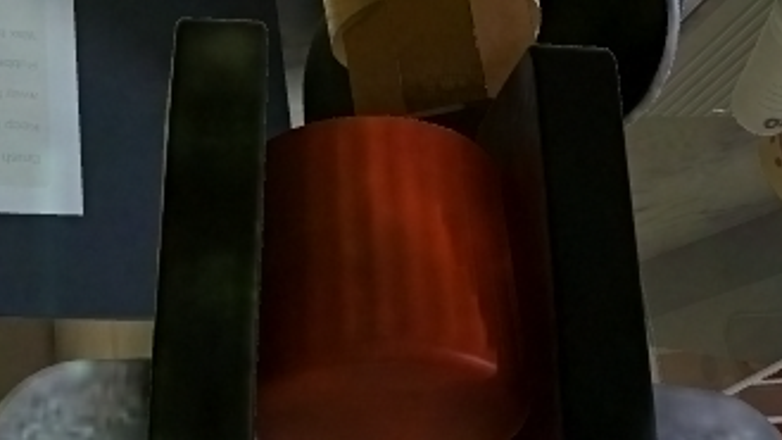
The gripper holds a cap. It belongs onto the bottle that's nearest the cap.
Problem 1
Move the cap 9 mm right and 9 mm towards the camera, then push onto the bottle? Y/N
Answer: No. That move goes the wrong way. Swing the cap's rear end 4° right and 11° away from the camera, pivoting on its leading end. Move the cap 9 mm right and 9 mm away from the camera. Then guide it straight on.

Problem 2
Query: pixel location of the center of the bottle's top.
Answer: [458, 141]

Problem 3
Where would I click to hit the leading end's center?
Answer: [365, 187]

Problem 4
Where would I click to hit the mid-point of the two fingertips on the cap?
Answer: [376, 78]

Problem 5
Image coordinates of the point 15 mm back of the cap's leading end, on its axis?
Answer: [378, 353]

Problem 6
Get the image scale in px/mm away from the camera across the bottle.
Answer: 4.0

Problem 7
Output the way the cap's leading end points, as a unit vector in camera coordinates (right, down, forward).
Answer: [-0.03, -0.76, 0.65]

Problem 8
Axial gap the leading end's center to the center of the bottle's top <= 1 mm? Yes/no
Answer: No

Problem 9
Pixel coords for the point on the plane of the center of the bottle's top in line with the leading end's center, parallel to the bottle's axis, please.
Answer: [355, 118]
